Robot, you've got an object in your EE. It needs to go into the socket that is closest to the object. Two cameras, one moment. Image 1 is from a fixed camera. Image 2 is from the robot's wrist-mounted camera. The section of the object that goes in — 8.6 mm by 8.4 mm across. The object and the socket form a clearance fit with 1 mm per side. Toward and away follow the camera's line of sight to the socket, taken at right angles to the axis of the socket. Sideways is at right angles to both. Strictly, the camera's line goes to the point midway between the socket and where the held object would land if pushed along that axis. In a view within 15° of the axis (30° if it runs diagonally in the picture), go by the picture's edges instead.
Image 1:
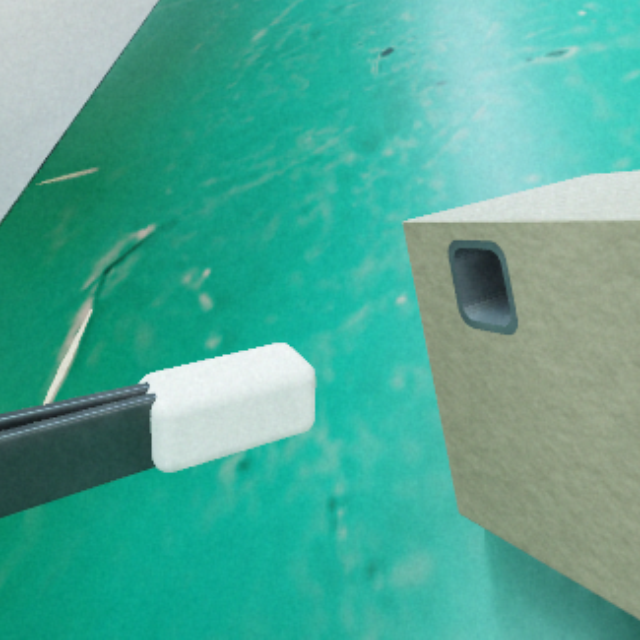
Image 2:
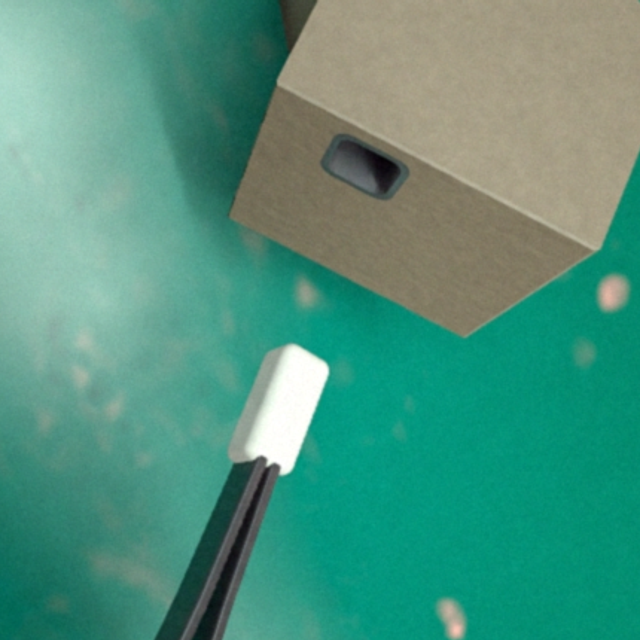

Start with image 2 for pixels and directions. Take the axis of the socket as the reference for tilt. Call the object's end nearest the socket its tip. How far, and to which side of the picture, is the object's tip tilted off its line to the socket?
3° to the left
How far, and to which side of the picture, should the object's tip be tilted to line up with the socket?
3° to the right
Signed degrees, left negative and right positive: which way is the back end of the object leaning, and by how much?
+3°
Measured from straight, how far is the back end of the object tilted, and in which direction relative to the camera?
4°, toward the camera
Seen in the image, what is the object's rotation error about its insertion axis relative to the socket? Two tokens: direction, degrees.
clockwise 17
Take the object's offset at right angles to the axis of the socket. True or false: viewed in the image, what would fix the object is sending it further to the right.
False
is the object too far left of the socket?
no
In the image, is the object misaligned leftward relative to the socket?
No
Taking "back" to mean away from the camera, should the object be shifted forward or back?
forward
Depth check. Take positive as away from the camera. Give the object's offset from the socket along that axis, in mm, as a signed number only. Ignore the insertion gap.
+4
